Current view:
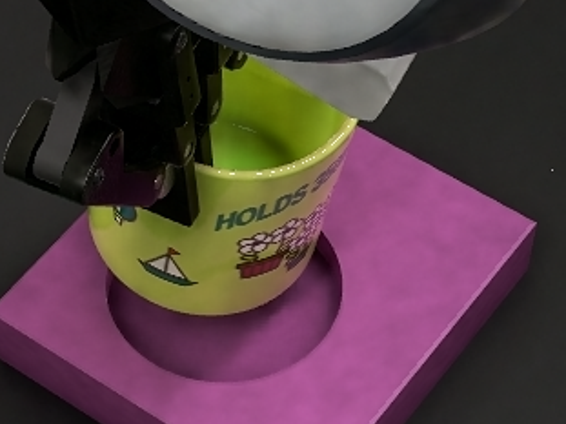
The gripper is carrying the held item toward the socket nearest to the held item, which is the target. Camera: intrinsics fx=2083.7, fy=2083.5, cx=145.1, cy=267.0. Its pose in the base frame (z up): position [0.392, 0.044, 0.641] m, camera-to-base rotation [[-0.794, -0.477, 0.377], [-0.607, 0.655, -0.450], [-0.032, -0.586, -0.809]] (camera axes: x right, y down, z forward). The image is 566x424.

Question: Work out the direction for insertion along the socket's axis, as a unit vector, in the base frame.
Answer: [0.00, 0.00, -1.00]
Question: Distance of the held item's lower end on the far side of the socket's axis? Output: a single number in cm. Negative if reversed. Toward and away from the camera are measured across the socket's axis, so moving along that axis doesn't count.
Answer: 2.3
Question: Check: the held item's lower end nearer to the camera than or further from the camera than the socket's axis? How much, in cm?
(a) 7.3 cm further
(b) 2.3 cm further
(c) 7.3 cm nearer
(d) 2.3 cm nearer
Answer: b
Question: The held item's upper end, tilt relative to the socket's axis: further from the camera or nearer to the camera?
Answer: nearer
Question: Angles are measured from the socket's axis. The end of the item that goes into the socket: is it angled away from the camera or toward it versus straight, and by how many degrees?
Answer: Away from the camera, 7°
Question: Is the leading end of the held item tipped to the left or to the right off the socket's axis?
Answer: left
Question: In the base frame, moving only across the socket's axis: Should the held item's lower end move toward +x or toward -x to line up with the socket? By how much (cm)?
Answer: 1.9 cm -x
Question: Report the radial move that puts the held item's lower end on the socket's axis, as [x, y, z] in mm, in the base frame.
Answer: [-19.5, 13.7, 0.0]
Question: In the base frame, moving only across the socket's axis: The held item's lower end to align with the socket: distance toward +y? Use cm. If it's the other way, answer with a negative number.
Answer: 1.4
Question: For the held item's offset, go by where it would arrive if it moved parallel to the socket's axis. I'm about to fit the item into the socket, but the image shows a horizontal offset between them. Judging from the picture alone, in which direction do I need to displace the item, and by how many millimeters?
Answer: Right, 7 mm.
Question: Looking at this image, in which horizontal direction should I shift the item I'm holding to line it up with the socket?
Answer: To the right.
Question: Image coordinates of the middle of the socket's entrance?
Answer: (224, 282)
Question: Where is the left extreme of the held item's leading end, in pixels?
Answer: (88, 209)
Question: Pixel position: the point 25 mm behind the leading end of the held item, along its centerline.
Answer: (211, 179)
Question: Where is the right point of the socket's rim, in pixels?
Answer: (343, 281)
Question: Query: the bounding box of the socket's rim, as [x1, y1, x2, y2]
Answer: [106, 189, 342, 382]
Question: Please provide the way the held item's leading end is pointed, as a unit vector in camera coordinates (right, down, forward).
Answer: [-0.09, 0.49, 0.87]
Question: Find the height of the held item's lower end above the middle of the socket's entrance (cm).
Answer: 1.0
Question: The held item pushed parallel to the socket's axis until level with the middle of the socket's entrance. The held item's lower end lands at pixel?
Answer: (203, 232)
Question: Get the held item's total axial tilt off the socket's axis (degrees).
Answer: 10
